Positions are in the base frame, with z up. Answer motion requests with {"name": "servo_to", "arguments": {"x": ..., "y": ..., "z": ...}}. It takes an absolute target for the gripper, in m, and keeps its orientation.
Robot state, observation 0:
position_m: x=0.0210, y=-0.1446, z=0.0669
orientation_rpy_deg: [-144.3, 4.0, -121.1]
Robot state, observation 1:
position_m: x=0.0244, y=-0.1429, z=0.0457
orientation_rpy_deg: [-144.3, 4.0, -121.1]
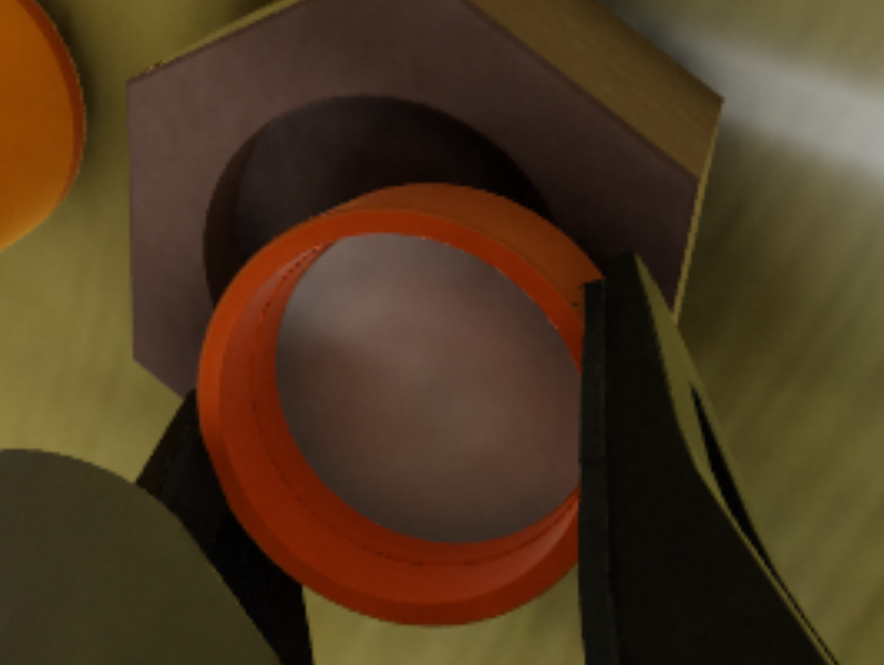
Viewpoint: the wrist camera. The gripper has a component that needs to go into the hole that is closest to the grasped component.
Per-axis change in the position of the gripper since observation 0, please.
x=0.0034, y=0.0017, z=-0.0212

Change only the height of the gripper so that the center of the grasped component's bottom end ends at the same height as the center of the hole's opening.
{"name": "servo_to", "arguments": {"x": 0.0244, "y": -0.1429, "z": 0.0389}}

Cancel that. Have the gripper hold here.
{"name": "servo_to", "arguments": {"x": 0.0244, "y": -0.1429, "z": 0.0457}}
